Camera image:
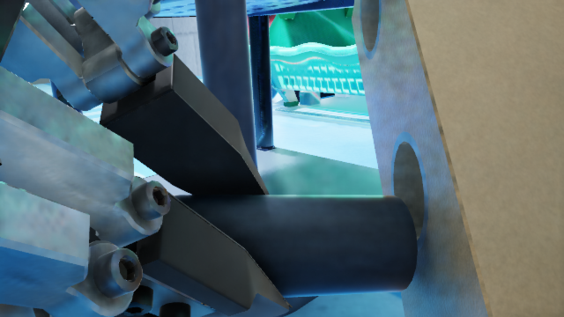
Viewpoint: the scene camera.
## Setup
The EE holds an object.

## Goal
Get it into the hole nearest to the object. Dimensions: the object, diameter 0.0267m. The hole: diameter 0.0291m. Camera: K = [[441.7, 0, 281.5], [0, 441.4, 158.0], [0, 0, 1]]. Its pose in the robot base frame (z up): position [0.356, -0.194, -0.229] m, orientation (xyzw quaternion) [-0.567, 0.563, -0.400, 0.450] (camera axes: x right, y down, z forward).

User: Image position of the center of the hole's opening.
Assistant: [407, 191]

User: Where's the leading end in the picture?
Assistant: [393, 242]

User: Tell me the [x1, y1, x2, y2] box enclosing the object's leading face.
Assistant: [373, 195, 417, 291]

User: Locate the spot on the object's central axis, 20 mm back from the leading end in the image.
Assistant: [326, 244]

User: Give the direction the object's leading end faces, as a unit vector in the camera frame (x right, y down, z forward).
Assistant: [0.98, 0.02, 0.21]

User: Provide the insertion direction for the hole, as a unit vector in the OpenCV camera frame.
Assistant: [1.00, -0.06, 0.01]

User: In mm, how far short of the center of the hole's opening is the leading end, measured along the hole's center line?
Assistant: 5.5 mm

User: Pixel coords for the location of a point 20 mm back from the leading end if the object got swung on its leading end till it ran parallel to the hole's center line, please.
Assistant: [323, 246]

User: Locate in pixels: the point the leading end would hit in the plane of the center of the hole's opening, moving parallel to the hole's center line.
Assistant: [412, 241]

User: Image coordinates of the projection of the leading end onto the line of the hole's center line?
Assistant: [388, 192]

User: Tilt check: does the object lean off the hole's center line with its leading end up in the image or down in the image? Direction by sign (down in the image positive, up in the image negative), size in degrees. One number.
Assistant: 3

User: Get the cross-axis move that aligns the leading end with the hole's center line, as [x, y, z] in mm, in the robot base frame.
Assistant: [6.3, 0.5, 12.8]

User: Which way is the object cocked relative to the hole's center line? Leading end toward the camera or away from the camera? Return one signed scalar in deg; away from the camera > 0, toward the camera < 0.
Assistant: 12

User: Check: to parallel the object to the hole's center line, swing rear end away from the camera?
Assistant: yes

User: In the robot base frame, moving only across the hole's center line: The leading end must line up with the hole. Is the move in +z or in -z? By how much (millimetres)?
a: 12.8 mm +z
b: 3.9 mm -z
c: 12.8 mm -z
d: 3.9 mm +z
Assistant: a

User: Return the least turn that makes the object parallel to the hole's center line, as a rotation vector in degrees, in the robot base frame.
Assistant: [-7, -1, -10]

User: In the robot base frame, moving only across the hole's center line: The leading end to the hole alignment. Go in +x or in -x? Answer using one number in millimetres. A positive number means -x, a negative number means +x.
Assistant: -6.3

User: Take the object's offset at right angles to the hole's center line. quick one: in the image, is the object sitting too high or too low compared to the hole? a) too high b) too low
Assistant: b

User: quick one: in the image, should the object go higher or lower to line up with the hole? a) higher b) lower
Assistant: a
